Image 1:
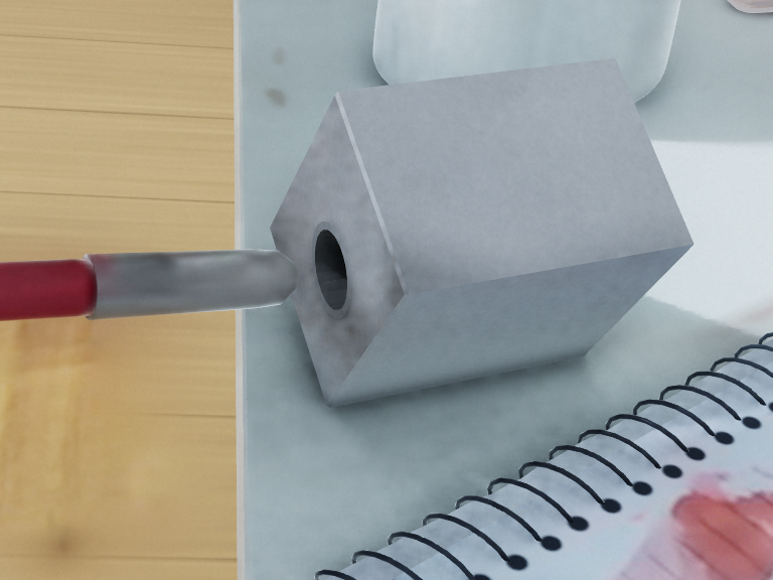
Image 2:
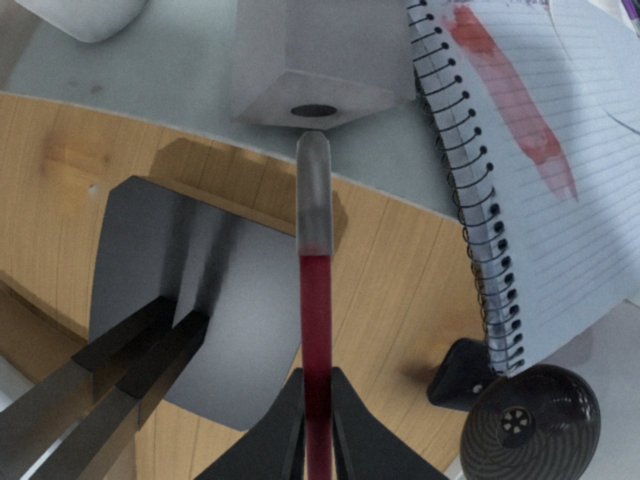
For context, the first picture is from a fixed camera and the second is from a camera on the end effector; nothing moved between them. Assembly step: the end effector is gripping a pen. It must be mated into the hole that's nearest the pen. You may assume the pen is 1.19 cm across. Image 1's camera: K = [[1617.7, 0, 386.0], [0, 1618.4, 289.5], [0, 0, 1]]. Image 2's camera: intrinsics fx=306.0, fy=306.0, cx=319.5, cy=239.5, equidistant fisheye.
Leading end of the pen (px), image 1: [294, 276]
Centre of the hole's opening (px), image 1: [330, 270]
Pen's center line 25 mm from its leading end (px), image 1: [170, 282]
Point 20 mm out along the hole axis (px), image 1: [232, 286]
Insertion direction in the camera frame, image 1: [0.91, -0.16, 0.39]
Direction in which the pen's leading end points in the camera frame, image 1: [0.88, -0.05, 0.46]
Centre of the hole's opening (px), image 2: [314, 111]
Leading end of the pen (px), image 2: [313, 132]
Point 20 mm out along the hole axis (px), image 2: [314, 169]
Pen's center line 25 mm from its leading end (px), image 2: [314, 205]
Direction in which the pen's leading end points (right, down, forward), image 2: [-0.02, -1.00, -0.01]
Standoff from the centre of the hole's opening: 7 mm
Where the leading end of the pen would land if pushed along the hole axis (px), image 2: [312, 111]
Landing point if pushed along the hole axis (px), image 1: [329, 270]

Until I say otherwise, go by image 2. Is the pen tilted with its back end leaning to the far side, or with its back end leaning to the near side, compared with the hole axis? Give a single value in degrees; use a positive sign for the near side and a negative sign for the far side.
7.4

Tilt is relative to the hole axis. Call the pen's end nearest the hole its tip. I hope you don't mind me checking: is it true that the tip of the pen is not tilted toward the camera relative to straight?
Yes

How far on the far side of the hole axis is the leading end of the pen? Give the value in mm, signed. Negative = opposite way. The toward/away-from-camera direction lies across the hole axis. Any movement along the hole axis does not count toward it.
0

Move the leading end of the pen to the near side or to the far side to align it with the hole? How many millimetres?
0 mm

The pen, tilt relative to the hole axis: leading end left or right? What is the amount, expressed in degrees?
0.1° right
